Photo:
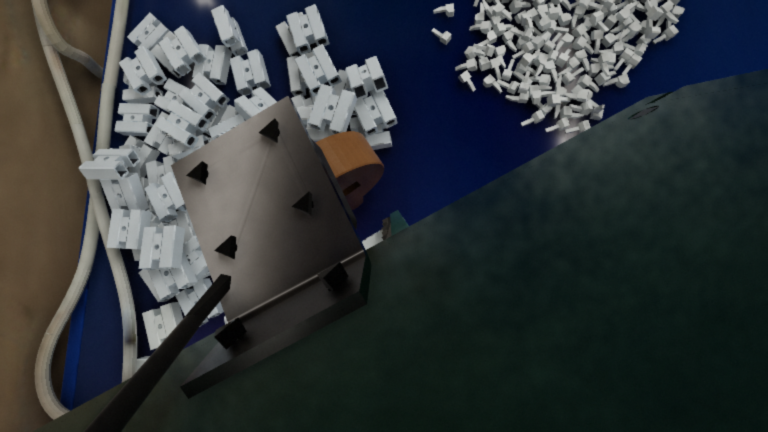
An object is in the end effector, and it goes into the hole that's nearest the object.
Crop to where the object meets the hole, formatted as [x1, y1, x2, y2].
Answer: [300, 160, 420, 280]
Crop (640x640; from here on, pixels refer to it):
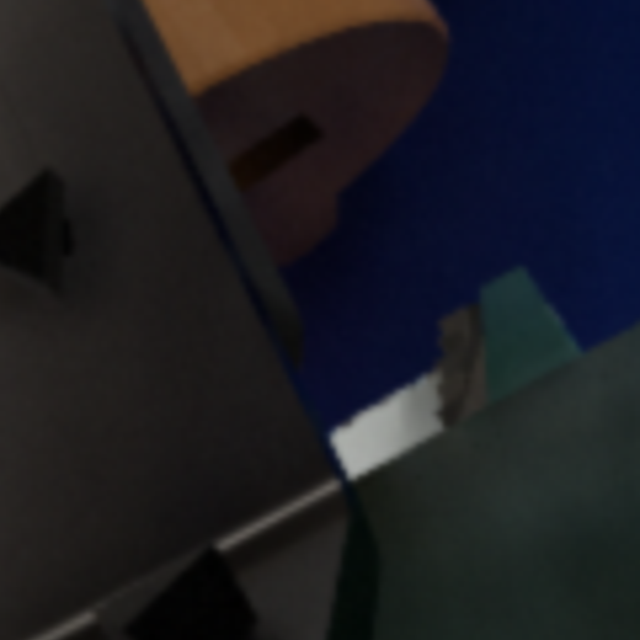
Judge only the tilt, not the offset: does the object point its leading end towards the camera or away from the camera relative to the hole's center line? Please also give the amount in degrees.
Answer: Away, 7°
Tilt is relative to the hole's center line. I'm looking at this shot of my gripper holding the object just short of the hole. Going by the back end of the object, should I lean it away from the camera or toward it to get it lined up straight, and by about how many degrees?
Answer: Away from the camera, 7°
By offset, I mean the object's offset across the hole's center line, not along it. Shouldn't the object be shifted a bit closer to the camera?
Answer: Yes
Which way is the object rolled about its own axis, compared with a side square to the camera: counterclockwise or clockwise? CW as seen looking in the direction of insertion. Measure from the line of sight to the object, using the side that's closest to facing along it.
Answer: Counterclockwise
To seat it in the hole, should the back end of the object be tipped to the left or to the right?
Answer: right
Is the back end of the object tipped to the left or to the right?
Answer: left
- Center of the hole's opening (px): (208, 196)
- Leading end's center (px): (381, 414)
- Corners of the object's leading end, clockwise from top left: (265, 466), (473, 346), (494, 364), (294, 479)
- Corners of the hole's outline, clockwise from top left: (86, 260), (302, 112), (325, 135), (120, 275)
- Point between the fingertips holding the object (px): (414, 494)
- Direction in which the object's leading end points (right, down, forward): [-0.45, -0.84, 0.31]
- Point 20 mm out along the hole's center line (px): (336, 395)
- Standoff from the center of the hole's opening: 22.6 mm
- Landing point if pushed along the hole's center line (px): (240, 197)
